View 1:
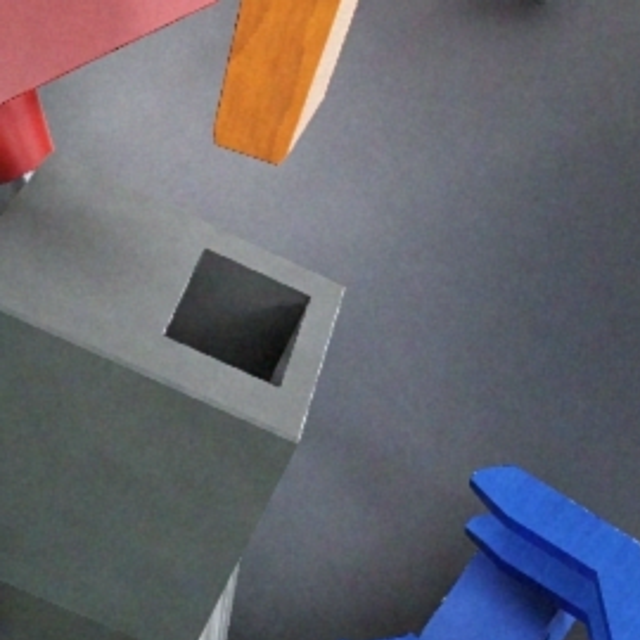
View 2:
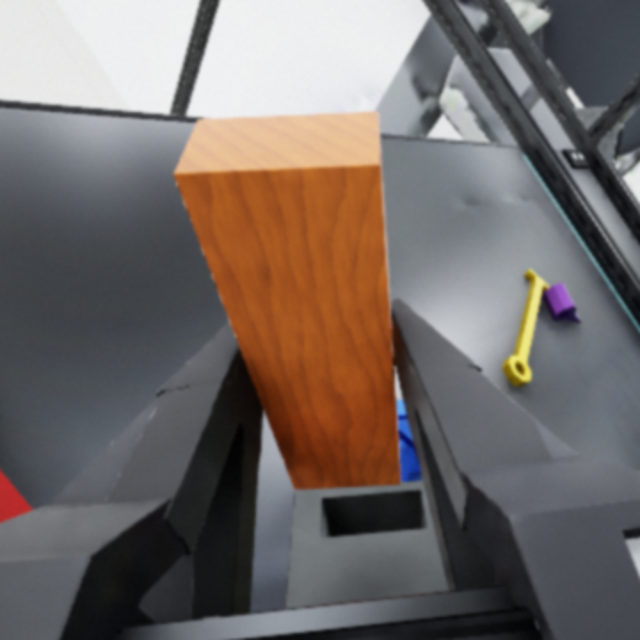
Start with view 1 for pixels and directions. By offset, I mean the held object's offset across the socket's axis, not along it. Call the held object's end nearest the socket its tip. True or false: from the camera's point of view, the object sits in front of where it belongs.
False
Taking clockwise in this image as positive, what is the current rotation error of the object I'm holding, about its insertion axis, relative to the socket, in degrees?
+3°
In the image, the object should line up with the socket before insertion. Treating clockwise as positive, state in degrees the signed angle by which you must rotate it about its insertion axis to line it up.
-3°
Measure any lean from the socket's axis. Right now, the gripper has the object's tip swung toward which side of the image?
Right
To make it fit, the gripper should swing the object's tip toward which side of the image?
Left
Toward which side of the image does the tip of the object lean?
Right
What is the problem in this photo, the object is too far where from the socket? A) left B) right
A
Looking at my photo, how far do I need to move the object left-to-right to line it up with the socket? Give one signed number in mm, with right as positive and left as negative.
+8.1 mm
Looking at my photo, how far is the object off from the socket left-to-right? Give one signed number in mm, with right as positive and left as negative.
-8.1 mm
